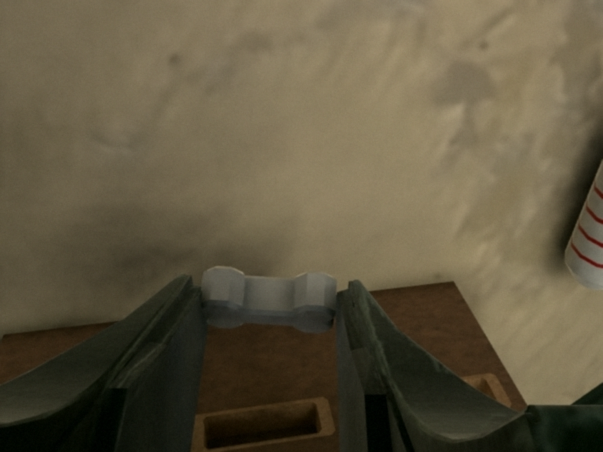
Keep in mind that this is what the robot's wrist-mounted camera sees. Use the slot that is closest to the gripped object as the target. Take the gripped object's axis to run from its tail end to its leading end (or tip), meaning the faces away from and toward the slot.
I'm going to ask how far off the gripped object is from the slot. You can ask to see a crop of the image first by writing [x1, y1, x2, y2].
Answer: [120, 162, 410, 452]
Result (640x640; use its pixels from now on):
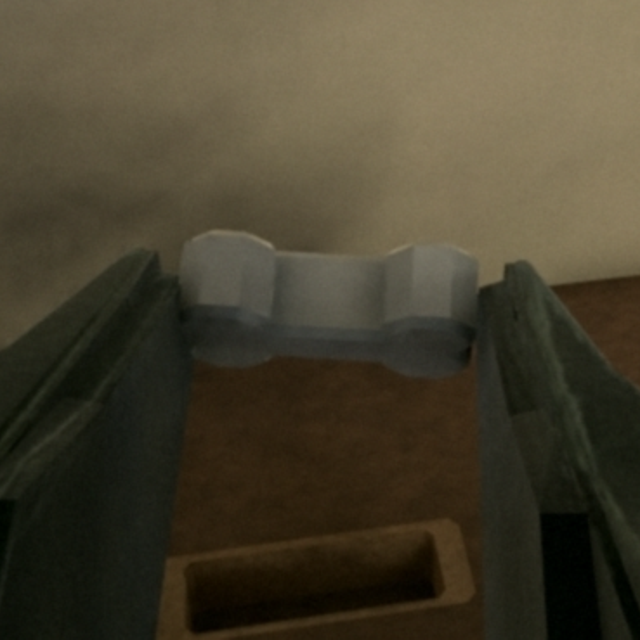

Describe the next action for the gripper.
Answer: Tilt the gripped object's tail end 26 degrees away from the viewer, pivoting on its leading end. Roll it 12 degrees anticlockwise, as seen from its tail end. Shift the gripped object 4.0 mm to the left and 6.2 mm toward the viewer. Then guide it straight in.

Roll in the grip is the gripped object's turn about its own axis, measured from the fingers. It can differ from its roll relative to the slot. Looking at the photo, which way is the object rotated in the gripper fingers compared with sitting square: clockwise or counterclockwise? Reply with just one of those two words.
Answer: clockwise

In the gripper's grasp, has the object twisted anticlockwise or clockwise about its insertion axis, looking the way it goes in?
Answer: Clockwise
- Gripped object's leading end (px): [331, 334]
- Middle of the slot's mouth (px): [313, 579]
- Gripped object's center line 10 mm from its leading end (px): [329, 301]
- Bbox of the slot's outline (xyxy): [183, 527, 447, 635]
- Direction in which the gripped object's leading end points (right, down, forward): [-0.02, 0.49, 0.87]
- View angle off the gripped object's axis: 21 degrees
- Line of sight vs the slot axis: 37 degrees
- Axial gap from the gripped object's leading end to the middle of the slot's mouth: 36.5 mm
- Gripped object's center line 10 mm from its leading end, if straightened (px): [327, 268]
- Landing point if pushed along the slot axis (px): [341, 538]
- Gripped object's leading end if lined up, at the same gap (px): [298, 374]
